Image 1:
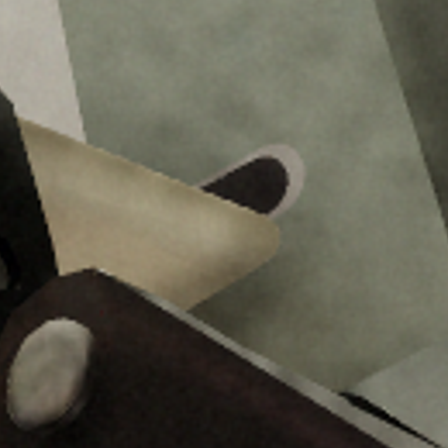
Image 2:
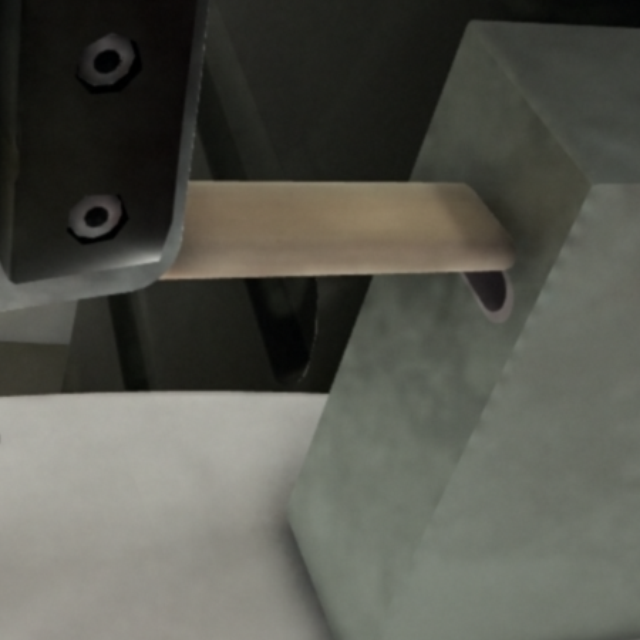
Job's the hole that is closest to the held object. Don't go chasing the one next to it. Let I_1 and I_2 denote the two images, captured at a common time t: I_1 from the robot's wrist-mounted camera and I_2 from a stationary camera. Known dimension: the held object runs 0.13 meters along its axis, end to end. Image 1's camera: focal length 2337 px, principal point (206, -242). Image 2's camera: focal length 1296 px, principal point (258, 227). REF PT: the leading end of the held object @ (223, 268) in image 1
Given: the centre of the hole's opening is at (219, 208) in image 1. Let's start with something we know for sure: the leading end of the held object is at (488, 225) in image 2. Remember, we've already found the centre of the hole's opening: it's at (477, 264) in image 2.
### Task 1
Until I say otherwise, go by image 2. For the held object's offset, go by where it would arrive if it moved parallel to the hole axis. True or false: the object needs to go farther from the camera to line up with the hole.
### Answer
True

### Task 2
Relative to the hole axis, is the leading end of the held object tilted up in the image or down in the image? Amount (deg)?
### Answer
down, 1 degree

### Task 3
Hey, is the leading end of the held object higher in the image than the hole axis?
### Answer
yes

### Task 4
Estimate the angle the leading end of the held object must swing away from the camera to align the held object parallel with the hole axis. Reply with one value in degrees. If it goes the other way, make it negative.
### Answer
-8

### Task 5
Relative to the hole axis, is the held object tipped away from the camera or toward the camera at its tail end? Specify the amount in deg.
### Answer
toward, 8 degrees

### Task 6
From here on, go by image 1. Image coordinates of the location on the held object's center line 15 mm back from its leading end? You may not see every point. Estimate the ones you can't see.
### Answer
(118, 230)

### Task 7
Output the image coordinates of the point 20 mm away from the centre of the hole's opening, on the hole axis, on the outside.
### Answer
(94, 122)

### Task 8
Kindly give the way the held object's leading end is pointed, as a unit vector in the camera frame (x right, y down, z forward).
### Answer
[0.59, 0.37, 0.71]

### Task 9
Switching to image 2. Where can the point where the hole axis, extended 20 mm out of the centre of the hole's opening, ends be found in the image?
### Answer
(330, 269)

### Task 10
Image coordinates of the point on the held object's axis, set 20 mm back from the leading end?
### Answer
(350, 226)

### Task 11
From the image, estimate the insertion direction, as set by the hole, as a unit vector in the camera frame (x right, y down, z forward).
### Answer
[0.93, -0.02, 0.37]

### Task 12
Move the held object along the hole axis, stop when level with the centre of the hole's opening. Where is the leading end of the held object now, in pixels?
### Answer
(496, 225)

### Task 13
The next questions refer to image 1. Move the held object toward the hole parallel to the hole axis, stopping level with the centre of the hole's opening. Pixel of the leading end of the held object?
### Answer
(230, 272)
